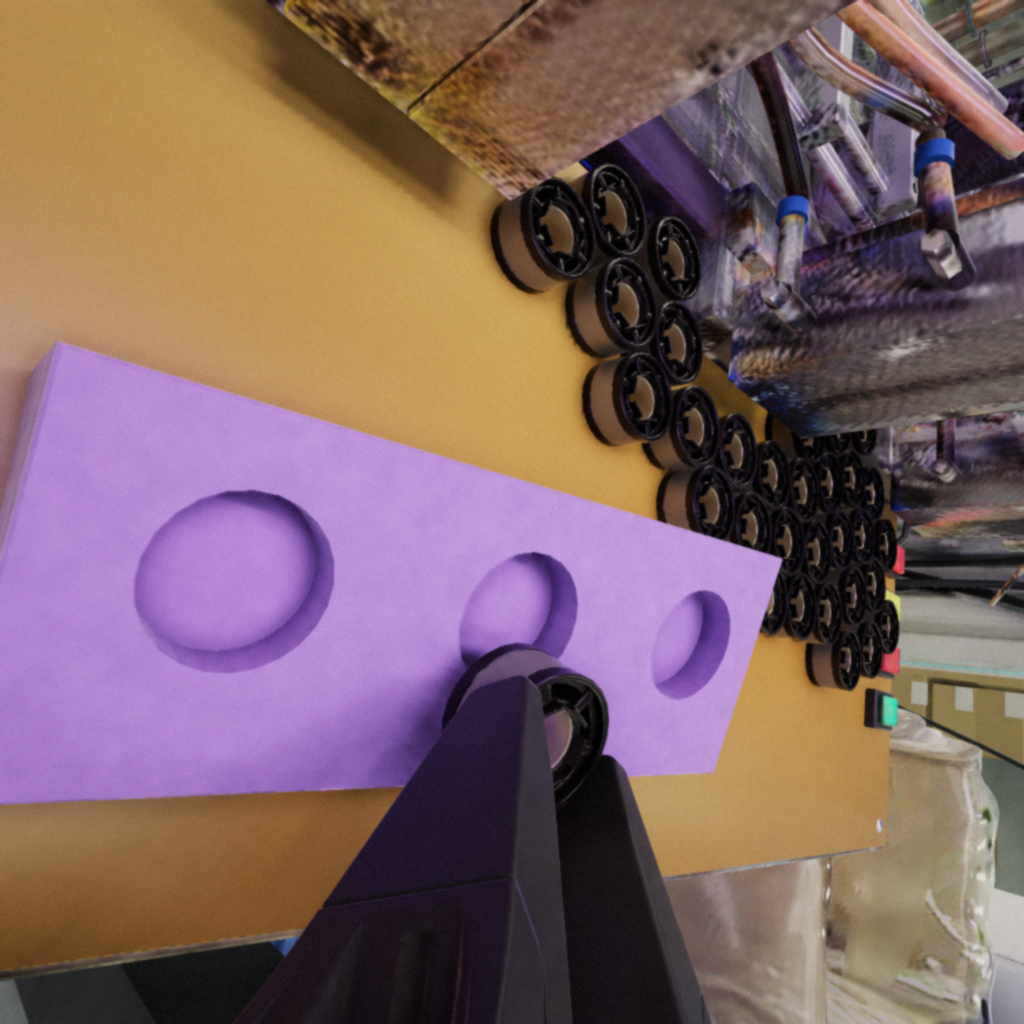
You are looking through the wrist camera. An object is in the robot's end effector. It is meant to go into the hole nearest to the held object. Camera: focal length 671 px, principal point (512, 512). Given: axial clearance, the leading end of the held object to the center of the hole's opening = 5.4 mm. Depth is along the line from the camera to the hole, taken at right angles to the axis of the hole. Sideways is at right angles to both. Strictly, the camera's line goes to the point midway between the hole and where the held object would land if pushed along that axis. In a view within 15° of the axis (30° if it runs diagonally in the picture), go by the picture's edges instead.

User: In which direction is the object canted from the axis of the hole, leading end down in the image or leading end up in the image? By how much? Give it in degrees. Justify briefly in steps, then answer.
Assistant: Leading end at (503, 710)
10 mm back along its center line: (537, 737)
If it were straight, that would be at (536, 737)
The difference has a component of 1.0 px up in the image
At about 6.13 px/mm, that's 1.0 / 6.13 = 0.2 mm
Its back end leans asin(0.2 / 10) = 1° that way, so its leading end points down in the image
Answer: down, 1°
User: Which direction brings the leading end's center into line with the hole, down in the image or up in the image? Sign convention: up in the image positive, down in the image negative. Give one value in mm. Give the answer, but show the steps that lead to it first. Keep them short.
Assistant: Leading end at (503, 710), hole at (521, 622)
Gap along the axis ≈ 5.4 mm
Pushed straight in, it lands at (488, 697)
Its miss has a component of 81.3 px down in the image
Scale that way ≈ 5.44 px/mm
Offset = 81.3 / 5.44 = 14.9 mm
Answer: +14.9
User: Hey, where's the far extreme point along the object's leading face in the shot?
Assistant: (544, 736)
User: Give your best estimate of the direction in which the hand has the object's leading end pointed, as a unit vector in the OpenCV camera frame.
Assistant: [-0.57, -0.21, 0.79]
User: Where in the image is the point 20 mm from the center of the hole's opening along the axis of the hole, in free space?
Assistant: (590, 664)
